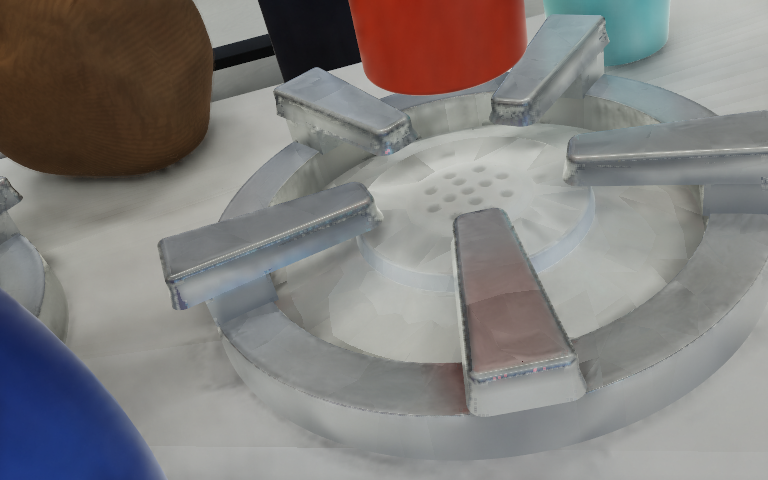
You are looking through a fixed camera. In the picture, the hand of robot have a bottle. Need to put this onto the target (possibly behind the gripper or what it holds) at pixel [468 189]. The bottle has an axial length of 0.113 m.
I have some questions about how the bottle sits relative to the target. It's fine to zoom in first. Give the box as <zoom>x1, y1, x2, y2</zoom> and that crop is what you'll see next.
<zoom>280, 0, 600, 320</zoom>
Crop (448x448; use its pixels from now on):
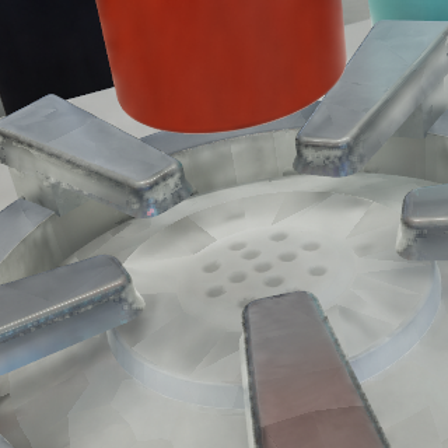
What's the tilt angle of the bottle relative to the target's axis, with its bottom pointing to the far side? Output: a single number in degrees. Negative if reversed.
1.7
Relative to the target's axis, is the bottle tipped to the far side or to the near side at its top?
near side
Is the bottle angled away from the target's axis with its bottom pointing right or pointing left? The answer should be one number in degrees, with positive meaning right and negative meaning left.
-0.8
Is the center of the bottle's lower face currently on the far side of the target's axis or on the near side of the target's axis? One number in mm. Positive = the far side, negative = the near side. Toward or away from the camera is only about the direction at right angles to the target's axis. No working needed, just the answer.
5
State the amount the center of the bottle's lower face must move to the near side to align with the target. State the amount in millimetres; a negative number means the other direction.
5
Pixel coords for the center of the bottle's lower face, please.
(230, 80)
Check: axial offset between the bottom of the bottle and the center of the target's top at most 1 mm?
no
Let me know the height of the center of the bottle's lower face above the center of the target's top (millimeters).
31
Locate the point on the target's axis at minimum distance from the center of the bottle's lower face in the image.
(234, 93)
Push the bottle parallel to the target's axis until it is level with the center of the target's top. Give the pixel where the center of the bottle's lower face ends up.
(259, 249)
